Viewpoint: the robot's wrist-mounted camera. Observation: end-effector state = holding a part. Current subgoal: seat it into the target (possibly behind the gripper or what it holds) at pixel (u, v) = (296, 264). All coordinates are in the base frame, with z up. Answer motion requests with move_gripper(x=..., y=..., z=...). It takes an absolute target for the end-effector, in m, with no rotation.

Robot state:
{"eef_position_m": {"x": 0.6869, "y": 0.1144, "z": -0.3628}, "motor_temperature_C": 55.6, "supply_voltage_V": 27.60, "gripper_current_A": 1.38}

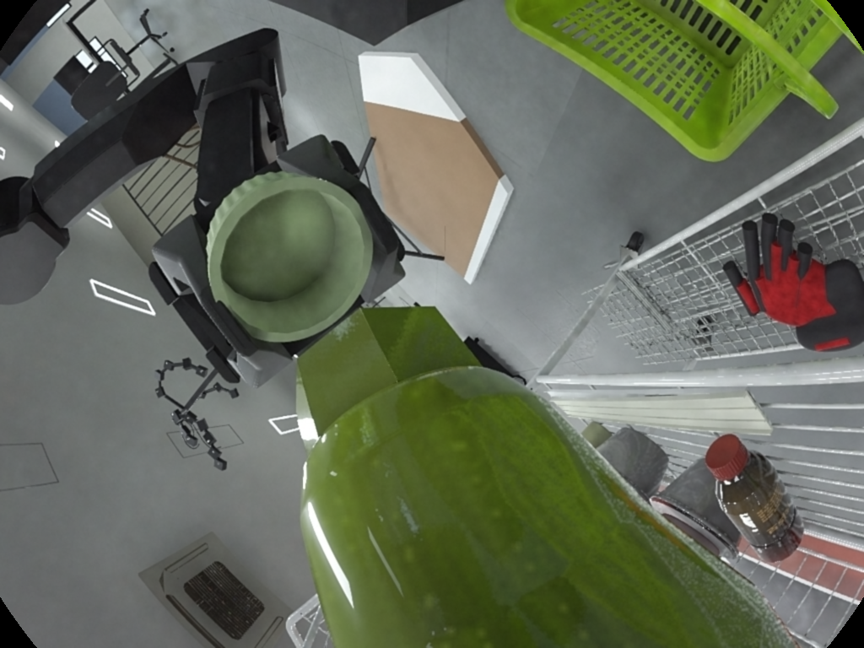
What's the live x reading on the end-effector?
0.6869 m
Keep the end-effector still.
move_gripper(x=0.6869, y=0.1144, z=-0.3628)
